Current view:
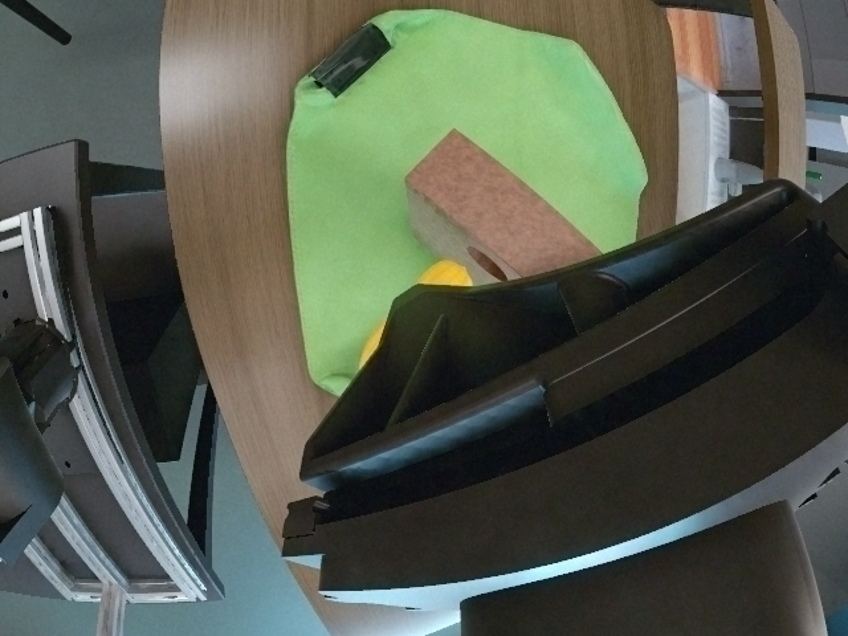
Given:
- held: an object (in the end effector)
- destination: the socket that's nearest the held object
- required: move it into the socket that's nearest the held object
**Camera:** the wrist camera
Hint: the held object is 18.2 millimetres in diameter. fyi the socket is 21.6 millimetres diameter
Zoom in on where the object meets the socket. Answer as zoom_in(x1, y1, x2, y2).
zoom_in(420, 170, 560, 310)
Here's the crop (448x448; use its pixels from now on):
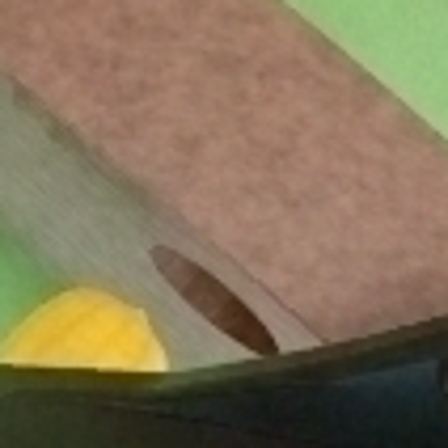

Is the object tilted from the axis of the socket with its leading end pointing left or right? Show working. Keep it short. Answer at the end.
Leading end at (142, 309)
10 mm back along its center line: (82, 371)
If it were straight, that would be at (86, 373)
The difference has a component of 4.5 px left
At about 8.69 px/mm, that's 4.5 / 8.69 = 0.5 mm
Its back end leans asin(0.5 / 10) = 3° that way, so its leading end points right
So: Right

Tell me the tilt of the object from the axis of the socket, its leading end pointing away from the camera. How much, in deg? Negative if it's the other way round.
-4

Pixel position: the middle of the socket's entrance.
(213, 302)

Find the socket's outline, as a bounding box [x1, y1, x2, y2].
[148, 244, 279, 358]

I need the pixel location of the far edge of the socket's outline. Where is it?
(200, 314)

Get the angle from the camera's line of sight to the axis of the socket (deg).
77 degrees

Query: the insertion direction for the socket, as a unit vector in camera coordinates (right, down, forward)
[0.65, -0.76, 0.01]

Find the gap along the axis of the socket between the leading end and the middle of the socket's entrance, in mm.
9.0 mm

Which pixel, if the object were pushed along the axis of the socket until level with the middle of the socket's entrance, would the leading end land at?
(191, 252)

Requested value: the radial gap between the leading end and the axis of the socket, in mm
13.4 mm
